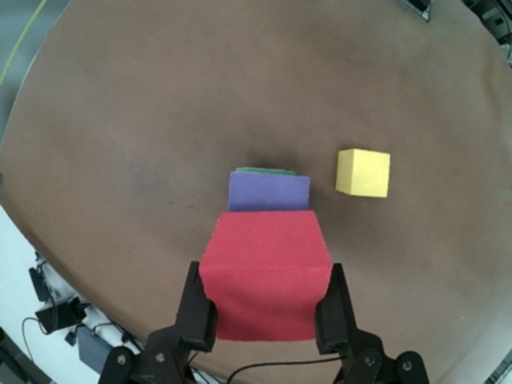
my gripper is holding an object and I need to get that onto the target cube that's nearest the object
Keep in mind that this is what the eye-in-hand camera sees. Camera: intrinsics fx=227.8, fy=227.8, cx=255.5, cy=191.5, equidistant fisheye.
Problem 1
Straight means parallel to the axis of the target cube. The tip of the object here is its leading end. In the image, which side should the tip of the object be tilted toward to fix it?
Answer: Left

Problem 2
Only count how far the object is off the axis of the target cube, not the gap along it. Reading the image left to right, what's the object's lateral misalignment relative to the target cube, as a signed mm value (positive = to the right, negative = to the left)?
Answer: -4.3 mm

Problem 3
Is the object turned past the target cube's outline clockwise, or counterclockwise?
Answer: counterclockwise

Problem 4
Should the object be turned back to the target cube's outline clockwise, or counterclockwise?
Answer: clockwise

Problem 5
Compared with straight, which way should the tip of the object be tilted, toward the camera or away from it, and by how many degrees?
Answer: Away from the camera, 15°

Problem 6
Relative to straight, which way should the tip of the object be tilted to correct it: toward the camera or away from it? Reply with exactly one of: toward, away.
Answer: away

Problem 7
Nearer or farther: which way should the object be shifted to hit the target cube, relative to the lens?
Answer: Nearer
